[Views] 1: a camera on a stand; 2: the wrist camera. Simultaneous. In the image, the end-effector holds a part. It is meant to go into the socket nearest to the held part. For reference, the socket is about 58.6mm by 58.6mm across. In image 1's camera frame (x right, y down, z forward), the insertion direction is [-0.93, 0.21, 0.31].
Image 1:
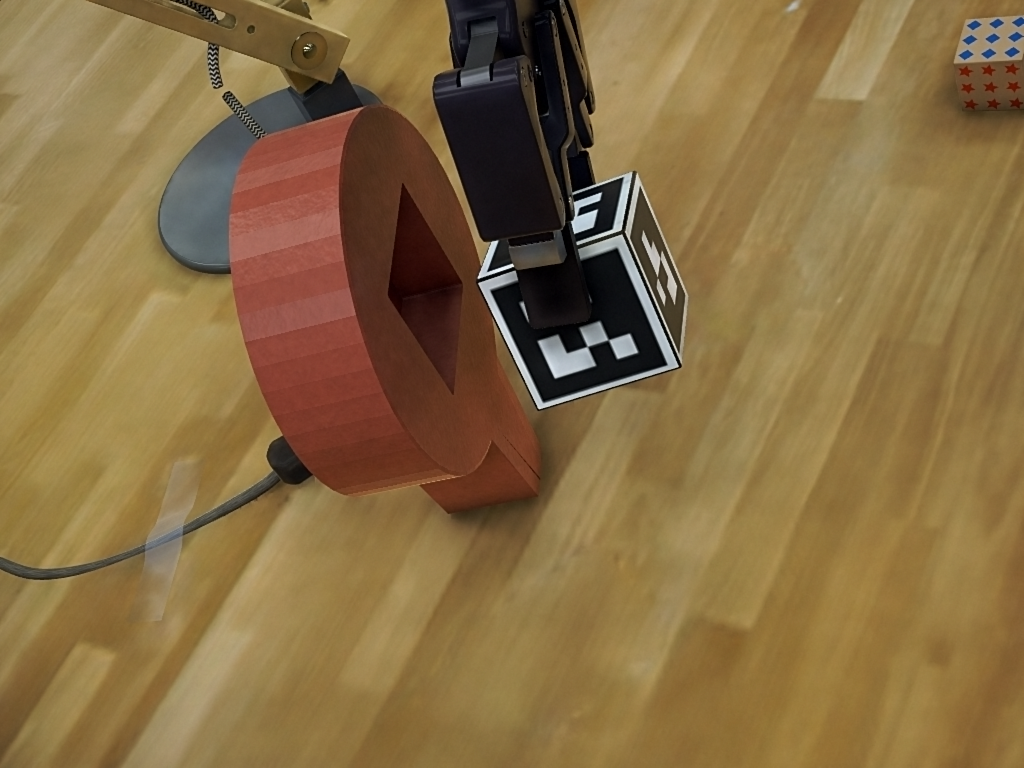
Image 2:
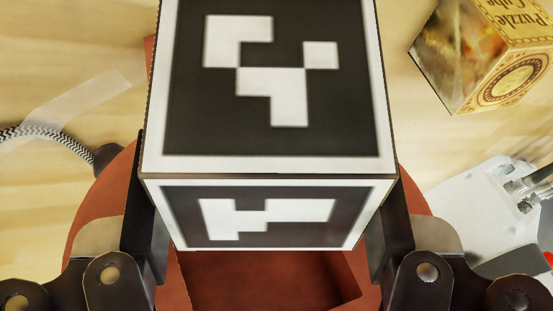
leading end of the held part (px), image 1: (517,312)
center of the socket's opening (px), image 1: (428,289)
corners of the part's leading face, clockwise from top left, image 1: (498,217), (555,340), (537,412), (474,281)
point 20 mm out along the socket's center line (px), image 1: (477,277)
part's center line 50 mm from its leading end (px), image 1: (642,271)
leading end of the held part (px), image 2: (265,170)
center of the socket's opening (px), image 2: (258,250)
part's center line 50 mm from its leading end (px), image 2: (268,84)
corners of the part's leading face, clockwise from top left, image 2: (187,99), (341,101), (354,251), (175,251)
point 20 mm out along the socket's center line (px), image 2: (260,229)
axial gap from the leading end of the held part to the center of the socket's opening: 30 mm
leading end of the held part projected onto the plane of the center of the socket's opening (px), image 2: (262,208)
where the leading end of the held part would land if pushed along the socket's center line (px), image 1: (443,330)
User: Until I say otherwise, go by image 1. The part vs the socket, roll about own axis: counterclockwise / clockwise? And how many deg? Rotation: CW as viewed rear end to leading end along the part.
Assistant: clockwise, 21°
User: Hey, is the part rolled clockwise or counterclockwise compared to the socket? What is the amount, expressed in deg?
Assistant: clockwise, 21°
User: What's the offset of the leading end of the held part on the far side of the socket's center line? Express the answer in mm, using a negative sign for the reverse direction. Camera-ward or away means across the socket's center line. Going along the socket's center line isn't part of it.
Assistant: 6
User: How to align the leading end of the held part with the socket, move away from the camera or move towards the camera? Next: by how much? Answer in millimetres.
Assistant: towards, 6 mm
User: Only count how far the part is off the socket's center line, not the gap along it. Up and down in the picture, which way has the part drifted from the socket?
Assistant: Down
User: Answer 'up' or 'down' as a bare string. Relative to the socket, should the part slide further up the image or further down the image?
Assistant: up
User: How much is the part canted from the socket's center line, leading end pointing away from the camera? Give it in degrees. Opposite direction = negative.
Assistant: 0
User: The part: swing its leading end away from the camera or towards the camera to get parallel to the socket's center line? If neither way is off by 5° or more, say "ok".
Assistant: ok
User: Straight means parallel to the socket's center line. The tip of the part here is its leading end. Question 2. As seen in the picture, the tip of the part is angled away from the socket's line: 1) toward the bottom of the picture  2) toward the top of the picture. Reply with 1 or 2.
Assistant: 1
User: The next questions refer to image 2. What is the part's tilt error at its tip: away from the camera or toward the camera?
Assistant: The tip is off by 5° away from the camera.
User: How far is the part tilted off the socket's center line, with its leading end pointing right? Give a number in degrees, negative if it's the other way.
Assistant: 1
